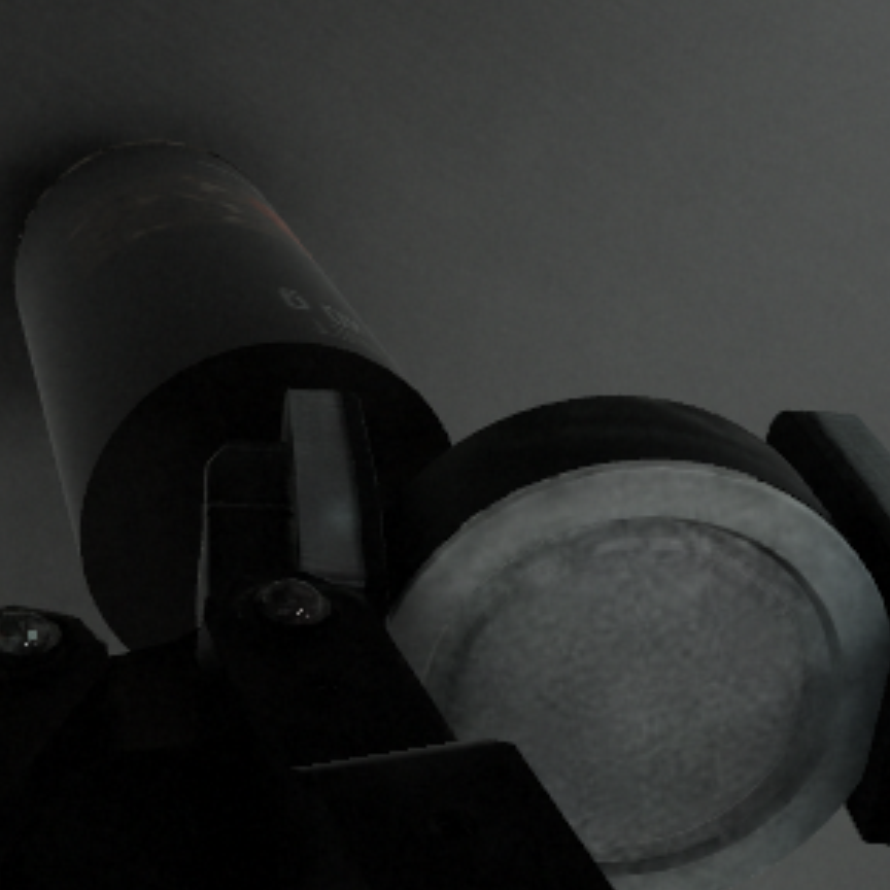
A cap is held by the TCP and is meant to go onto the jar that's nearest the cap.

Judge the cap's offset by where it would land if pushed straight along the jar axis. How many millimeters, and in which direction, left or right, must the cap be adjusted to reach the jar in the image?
18.4 mm, left
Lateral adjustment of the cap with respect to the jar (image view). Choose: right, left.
Left
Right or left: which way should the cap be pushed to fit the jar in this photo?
It should be pushed to the left.
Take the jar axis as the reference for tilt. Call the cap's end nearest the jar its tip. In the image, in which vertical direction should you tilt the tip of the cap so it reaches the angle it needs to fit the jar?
Down
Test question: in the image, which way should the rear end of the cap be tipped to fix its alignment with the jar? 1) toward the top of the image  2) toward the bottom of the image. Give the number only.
1
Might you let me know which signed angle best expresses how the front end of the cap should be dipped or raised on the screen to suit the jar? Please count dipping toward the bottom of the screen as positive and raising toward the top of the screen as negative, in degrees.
+2°
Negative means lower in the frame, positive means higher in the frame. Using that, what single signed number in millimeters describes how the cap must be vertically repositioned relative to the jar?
-8.3 mm
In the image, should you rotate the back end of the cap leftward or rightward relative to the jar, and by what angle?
Rightward, 8°
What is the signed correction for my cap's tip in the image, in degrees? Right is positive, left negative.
-8°
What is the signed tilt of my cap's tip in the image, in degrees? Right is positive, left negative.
8°
